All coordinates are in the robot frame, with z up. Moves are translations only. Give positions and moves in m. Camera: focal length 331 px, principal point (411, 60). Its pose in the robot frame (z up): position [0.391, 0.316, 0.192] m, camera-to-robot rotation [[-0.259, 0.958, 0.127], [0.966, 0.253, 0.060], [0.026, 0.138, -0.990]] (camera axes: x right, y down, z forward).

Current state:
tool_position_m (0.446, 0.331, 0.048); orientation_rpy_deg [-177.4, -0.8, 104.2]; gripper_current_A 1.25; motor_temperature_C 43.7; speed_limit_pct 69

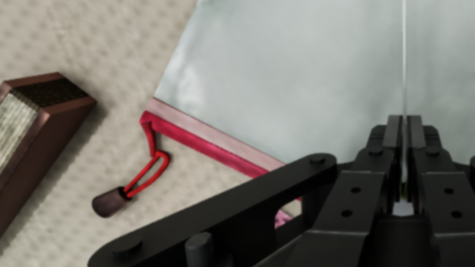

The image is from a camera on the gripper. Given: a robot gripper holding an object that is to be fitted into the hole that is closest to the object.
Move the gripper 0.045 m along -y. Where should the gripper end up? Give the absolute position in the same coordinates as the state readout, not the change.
(0.446, 0.286, 0.048)
